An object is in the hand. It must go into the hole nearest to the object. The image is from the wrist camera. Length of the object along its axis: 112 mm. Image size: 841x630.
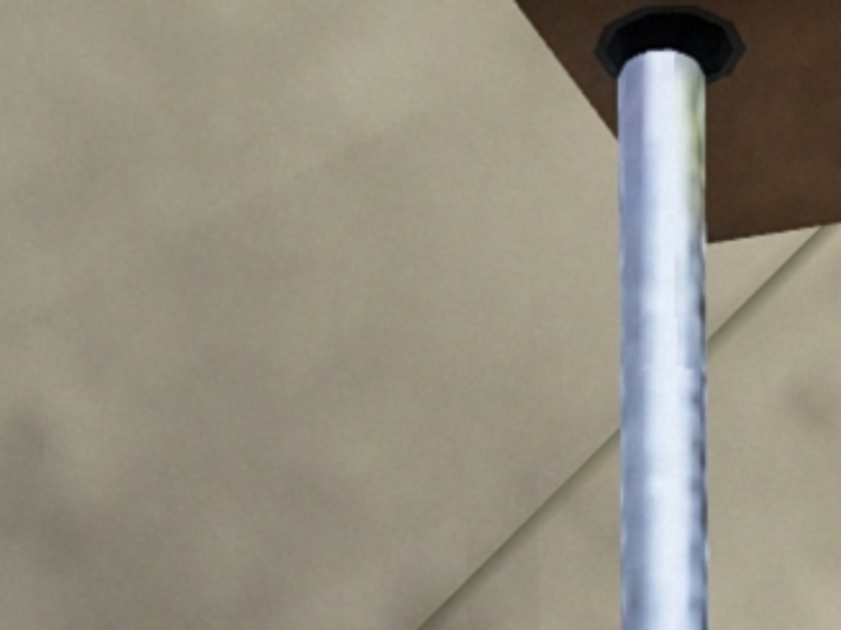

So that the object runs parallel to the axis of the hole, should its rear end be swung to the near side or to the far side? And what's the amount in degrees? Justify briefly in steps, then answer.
Leading end at (661, 70)
30 mm back along its center line: (664, 481)
If it were straight, that would be at (662, 478)
The difference has a component of 3.5 px to the far side
At about 3.7 px/mm, that's 3.5 / 3.7 = 0.9 mm
Its rear end leans asin(0.9 / 30) = 2° that way, so its leading end points to the near side
So: near side, 2°
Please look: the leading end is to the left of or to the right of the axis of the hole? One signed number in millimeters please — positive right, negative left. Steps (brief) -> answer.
Leading end at (661, 70), hole at (669, 50)
Gap along the axis ≈ 2.4 mm
Pushed straight in, it lands at (660, 38)
Its miss has a component of 8.7 px left
Scale that way ≈ 13.73 px/mm
Offset = 8.7 / 13.73 = 0.6 mm
So: -0.6
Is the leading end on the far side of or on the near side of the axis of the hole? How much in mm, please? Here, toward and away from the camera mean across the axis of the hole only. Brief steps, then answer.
Leading end at (661, 70), hole at (669, 50)
Gap along the axis ≈ 2.4 mm
Pushed straight in, it lands at (660, 38)
Its miss has a component of 12.4 px to the near side
Scale that way ≈ 8.07 px/mm
Offset = 12.4 / 8.07 = 1.5 mm
So: near side, 1.5 mm
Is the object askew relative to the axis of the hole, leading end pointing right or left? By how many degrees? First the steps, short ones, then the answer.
Leading end at (661, 70)
30 mm back along its center line: (664, 481)
If it were straight, that would be at (662, 478)
The difference has a component of 1.9 px right
At about 14.1 px/mm, that's 1.9 / 14.1 = 0.1 mm
Its rear end leans asin(0.1 / 30) = 0° that way
So: 0°
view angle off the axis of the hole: 59°
